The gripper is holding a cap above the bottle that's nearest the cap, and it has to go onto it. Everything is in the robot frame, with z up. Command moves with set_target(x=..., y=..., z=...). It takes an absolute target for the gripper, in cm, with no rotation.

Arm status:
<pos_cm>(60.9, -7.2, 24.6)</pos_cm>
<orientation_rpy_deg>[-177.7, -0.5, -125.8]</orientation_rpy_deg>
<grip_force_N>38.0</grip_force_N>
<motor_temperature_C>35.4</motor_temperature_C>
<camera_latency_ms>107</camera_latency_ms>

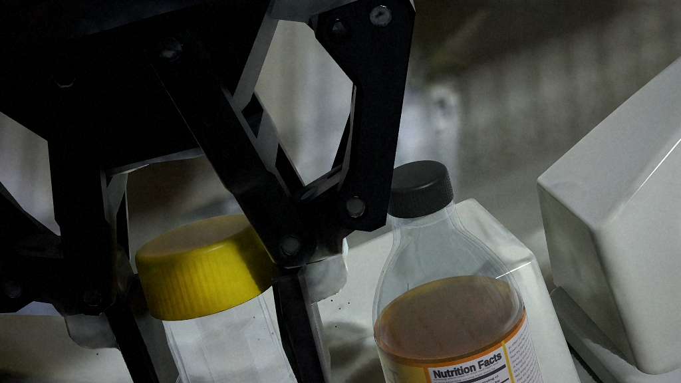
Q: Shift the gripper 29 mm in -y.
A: set_target(x=60.9, y=-10.1, z=24.6)
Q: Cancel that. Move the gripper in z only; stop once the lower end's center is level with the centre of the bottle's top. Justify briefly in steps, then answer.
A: Now at (60.9, -7.2, 24.6)
Move by (0.0, 0.0, -0.4)
x: 60.9 + 0.0 = 60.9
y: -7.2 + 0.0 = -7.2
z: 24.6 - 0.4 = 24.2
Final answer: set_target(x=60.9, y=-7.2, z=24.2)
